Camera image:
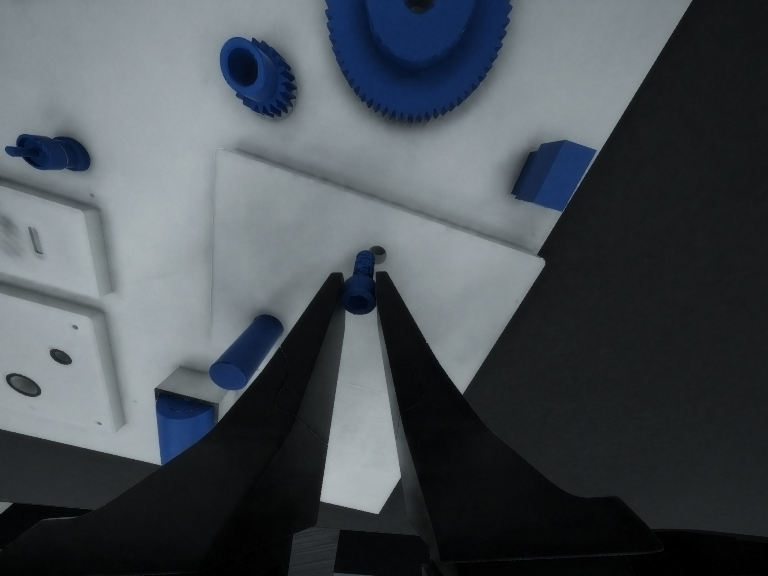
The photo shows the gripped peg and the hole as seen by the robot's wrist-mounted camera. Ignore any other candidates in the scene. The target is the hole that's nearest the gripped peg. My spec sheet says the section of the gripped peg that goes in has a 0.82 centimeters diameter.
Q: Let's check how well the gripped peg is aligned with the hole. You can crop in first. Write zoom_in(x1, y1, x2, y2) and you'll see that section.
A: zoom_in(310, 210, 410, 310)
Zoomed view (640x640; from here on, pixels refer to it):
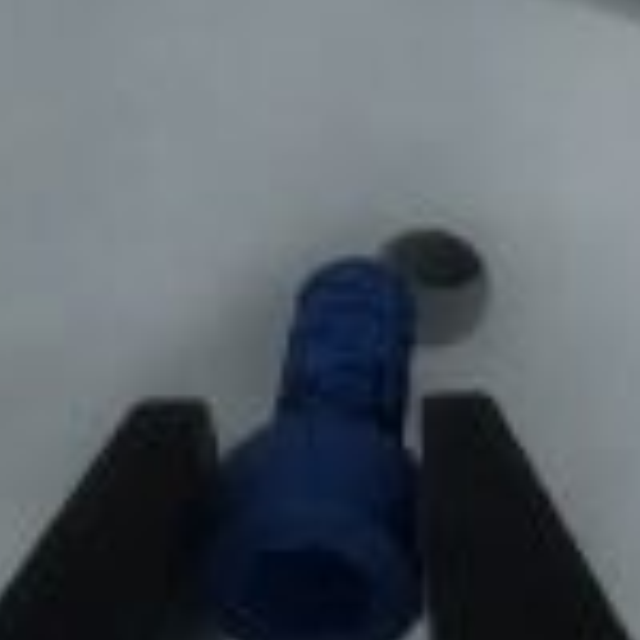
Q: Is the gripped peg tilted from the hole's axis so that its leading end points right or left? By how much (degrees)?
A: left, 5°
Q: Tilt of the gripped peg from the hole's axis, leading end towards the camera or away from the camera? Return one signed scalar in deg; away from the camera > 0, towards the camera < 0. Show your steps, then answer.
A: Leading end at (357, 304)
20 mm back along its center line: (327, 490)
If it were straight, that would be at (319, 413)
The difference has a component of 76.1 px away from the camera
At about 15.72 px/mm, that's 76.1 / 15.72 = 4.8 mm
Its tail end leans asin(4.8 / 20) = 14° that way, so its leading end points towards the camera
So: -14
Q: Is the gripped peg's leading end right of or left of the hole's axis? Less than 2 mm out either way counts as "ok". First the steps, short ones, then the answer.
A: Leading end at (357, 304), hole at (428, 289)
Gap along the axis ≈ 7.9 mm
Pushed straight in, it lands at (369, 270)
Its miss has a component of 62.0 px left
Scale that way ≈ 13.78 px/mm
Offset = 62.0 / 13.78 = 4.5 mm
So: left
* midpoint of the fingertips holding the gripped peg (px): (311, 453)
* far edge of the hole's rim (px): (411, 345)
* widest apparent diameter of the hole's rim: 122 px
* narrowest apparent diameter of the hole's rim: 116 px
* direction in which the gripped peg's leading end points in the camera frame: [0.03, -0.64, 0.77]
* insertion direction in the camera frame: [0.04, -0.42, 0.91]
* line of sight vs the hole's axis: 18°
